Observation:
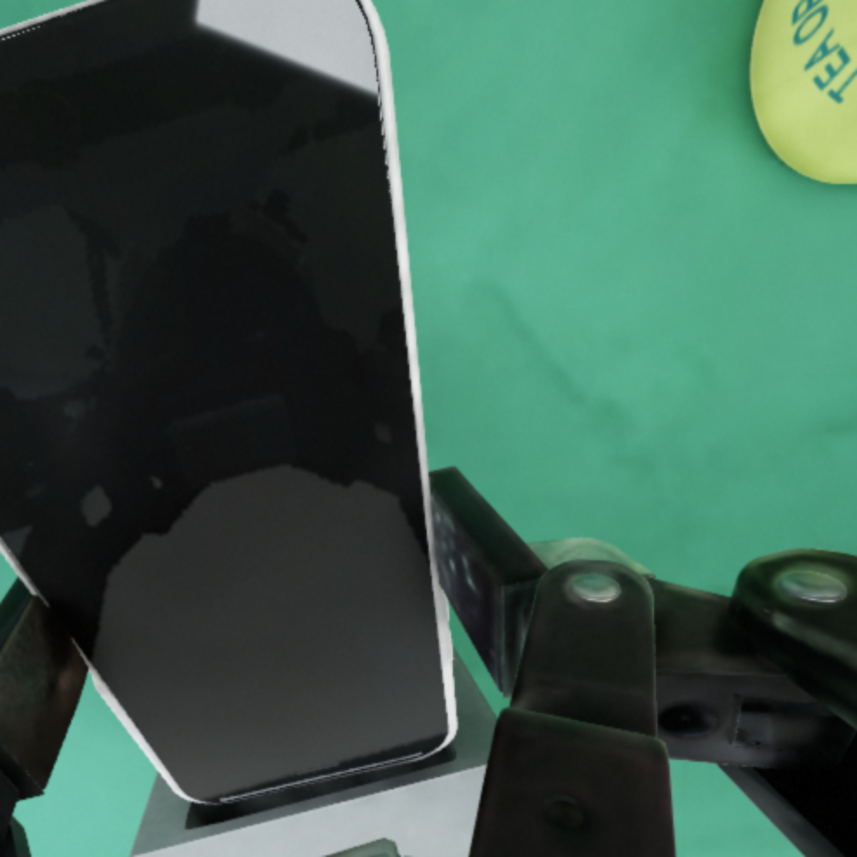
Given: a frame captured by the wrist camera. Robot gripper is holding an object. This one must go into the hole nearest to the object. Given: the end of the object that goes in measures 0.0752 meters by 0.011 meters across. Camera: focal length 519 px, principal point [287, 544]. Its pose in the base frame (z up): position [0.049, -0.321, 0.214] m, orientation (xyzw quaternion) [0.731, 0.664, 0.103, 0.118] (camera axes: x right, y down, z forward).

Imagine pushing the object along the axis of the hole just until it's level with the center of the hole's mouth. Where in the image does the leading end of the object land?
[323, 777]
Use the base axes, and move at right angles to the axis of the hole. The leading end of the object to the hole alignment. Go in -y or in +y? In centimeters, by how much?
-y, 0.2 cm
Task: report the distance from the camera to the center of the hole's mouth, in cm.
15.7 cm
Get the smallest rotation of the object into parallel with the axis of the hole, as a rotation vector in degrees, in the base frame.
[4, -18, 4]
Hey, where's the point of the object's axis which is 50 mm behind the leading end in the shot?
[273, 645]
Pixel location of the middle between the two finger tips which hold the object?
[245, 539]
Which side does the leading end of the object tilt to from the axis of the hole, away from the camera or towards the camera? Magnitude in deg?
Away, 18.9 degrees
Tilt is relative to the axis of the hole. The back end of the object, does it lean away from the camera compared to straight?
No
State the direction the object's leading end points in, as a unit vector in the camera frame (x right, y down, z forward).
[0.24, 0.78, 0.58]
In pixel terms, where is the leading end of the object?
[319, 767]
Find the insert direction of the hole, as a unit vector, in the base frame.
[0.97, 0.22, 0.00]
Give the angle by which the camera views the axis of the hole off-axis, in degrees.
49.3 degrees
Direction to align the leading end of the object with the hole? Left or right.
Left
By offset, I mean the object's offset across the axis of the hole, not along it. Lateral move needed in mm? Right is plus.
-2 mm
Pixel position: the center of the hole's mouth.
[317, 779]
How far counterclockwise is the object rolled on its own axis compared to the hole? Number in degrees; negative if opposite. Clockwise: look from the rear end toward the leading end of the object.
0.8
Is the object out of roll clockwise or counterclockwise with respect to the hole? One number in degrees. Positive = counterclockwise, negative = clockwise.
0.8
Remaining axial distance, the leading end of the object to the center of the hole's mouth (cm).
0.4 cm
